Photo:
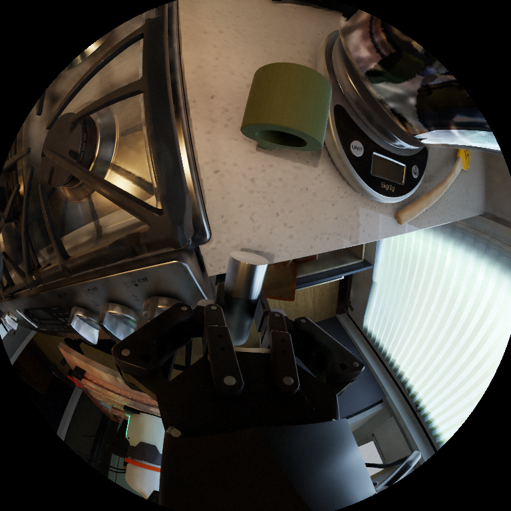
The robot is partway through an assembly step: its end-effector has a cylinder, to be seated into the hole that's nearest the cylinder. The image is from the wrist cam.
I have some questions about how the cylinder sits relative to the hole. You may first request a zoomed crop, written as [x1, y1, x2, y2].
[90, 100, 380, 390]
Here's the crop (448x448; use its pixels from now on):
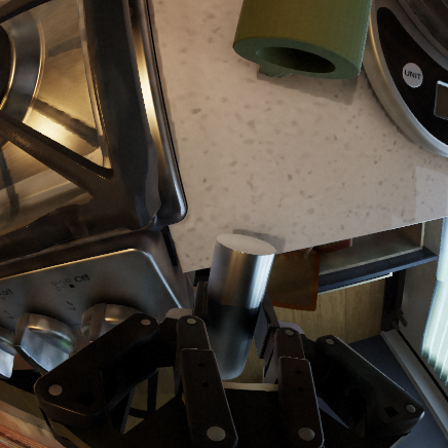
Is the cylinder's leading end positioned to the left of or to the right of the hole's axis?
left
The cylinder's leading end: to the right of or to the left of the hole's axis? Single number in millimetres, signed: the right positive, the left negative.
-5.2
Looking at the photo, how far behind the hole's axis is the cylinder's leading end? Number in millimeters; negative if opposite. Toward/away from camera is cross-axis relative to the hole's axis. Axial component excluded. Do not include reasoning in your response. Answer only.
14.6
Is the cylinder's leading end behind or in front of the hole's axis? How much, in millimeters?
behind, 14.6 mm
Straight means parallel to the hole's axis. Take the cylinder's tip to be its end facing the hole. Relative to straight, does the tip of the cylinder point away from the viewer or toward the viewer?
away
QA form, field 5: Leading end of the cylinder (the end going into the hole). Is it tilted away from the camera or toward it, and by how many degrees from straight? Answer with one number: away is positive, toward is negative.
6°
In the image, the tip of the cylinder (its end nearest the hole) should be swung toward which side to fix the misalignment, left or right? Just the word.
left
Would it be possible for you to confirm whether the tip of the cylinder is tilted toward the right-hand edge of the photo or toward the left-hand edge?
It is tilted toward the right-hand edge.
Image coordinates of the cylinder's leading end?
(246, 243)
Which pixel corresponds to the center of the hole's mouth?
(295, 60)
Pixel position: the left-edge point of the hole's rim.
(256, 53)
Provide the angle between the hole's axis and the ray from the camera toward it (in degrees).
74 deg
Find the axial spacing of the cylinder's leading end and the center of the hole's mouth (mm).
88.3 mm
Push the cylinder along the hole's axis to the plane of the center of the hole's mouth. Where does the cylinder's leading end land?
(282, 66)
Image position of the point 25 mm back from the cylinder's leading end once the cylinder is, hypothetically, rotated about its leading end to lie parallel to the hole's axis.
(238, 285)
